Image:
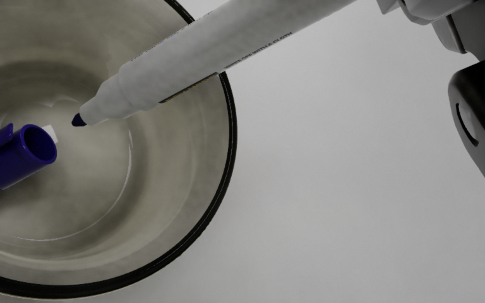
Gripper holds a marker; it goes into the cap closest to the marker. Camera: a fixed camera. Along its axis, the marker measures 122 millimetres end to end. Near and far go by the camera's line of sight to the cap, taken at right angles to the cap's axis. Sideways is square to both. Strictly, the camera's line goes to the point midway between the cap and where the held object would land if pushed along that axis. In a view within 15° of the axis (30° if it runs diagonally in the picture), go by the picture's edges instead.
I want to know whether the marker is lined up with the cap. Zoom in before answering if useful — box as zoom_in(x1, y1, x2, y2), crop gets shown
zoom_in(0, 20, 220, 240)
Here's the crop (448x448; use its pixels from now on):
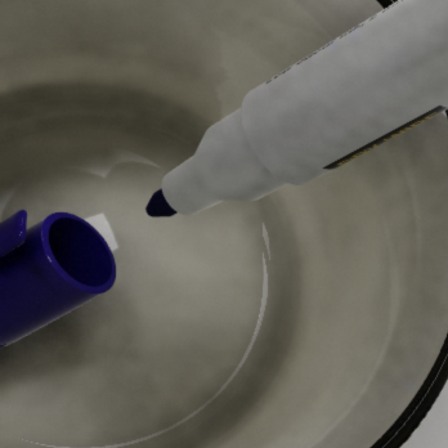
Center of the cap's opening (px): (81, 252)
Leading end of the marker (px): (149, 212)
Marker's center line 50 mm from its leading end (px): (400, 69)
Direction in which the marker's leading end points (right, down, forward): [-0.84, 0.35, 0.42]
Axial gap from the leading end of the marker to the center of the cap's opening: 19.7 mm
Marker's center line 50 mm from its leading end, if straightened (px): (418, 54)
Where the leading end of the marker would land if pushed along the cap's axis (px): (55, 267)
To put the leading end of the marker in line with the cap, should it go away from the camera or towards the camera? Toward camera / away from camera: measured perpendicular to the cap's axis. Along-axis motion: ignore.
Away
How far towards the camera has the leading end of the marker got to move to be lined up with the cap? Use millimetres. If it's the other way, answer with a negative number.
-7.8
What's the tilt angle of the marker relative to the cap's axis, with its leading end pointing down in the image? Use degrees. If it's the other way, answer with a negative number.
-1
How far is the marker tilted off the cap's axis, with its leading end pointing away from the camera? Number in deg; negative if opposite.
+12
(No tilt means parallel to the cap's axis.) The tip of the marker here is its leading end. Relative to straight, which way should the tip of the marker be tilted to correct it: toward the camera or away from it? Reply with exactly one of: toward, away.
toward
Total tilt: 12 deg
